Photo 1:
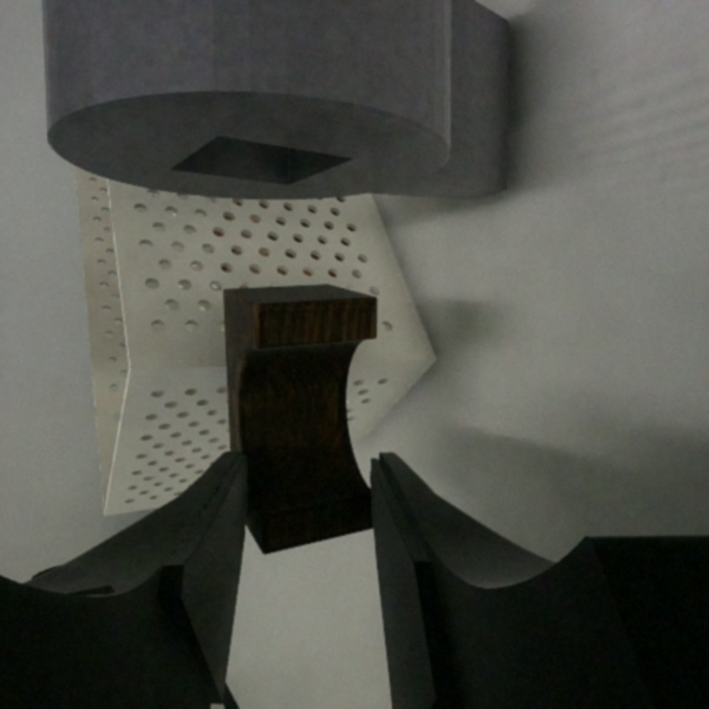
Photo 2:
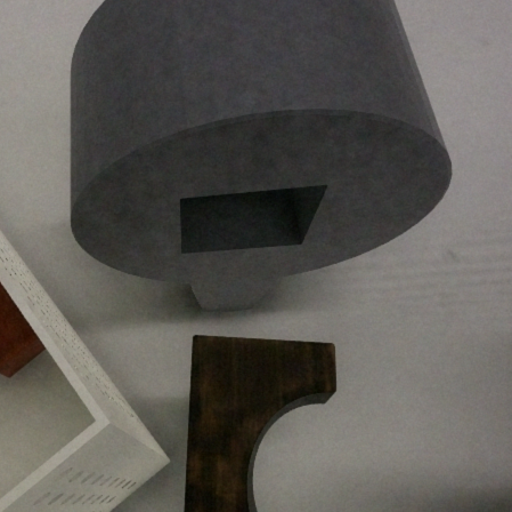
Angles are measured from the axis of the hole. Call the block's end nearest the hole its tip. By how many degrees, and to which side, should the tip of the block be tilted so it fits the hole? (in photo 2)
9° to the left
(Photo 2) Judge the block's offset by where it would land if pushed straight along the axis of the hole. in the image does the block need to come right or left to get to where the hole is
right
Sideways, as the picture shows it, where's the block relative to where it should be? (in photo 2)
Too far left
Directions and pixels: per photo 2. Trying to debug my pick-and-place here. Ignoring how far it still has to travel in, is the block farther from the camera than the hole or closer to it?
Farther
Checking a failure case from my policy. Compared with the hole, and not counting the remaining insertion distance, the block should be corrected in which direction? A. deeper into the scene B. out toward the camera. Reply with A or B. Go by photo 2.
B
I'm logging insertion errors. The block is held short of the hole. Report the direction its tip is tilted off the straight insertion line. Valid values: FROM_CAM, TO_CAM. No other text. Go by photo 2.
TO_CAM
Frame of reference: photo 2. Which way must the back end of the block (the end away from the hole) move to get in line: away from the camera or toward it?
Toward it
